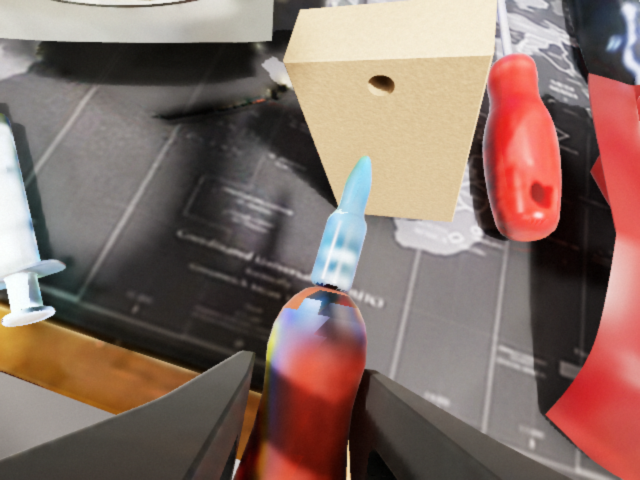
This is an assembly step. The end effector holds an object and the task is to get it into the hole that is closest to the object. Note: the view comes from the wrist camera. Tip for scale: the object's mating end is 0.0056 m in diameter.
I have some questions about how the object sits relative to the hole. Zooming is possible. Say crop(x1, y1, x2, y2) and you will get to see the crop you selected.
crop(240, 40, 500, 300)
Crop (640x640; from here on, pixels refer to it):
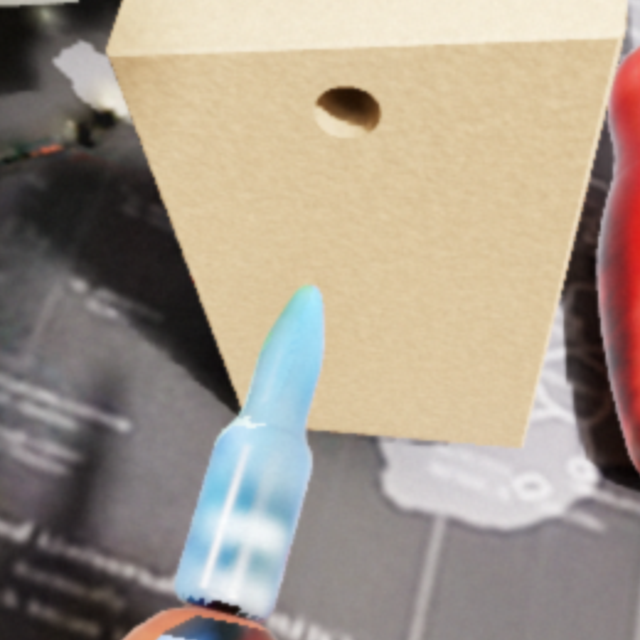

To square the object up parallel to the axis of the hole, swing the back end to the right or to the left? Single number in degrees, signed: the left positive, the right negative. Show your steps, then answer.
Leading end at (309, 287)
20 mm back along its center line: (261, 506)
If it were straight, that would be at (267, 496)
The difference has a component of 4.4 px to the left
At about 12.34 px/mm, that's 4.4 / 12.34 = 0.4 mm
Its back end leans asin(0.4 / 20) = 1° that way, so its leading end points to the right
Answer: -1

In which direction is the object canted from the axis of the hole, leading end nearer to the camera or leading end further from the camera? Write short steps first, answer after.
If it were straight, the object would be seen about 55° from end-on
It's seen about 65° from end-on
Its back end leans 65 - 55 = 10° further from the camera, so its leading end points nearer to the camera
Answer: nearer
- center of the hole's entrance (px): (346, 113)
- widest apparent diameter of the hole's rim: 68 px
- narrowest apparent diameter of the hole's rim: 52 px
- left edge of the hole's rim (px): (313, 107)
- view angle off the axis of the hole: 45°
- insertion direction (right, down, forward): [0.21, -0.91, 0.35]
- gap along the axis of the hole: 20.3 mm
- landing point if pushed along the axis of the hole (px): (345, 110)
